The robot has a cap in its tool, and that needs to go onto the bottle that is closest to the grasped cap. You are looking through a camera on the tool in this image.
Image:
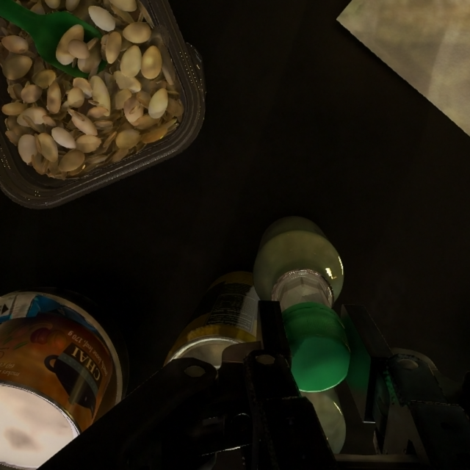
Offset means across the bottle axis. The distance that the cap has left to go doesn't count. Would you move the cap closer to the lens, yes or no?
Yes

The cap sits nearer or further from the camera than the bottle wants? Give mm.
Further, 2.3 mm.

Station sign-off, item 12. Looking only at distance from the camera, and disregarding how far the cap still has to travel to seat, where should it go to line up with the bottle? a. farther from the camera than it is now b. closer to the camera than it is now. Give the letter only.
b

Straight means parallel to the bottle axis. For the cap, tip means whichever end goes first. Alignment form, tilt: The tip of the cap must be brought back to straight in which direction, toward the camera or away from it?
The tip must be brought back 19° away from the camera.

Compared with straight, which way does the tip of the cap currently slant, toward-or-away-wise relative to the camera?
Toward the camera
